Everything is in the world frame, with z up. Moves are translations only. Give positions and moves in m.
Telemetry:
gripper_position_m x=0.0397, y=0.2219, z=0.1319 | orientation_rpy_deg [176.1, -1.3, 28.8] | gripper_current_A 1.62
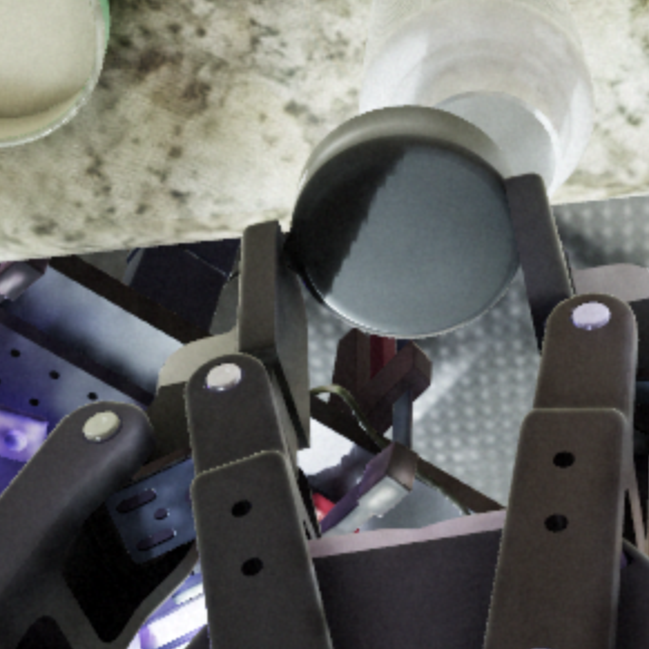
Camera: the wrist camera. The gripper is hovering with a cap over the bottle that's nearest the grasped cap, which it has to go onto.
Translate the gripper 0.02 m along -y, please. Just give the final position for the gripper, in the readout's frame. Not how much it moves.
x=0.0397, y=0.2019, z=0.1319
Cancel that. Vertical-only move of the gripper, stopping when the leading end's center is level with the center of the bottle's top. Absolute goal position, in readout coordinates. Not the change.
x=0.0397, y=0.2219, z=0.1117
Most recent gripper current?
1.62 A
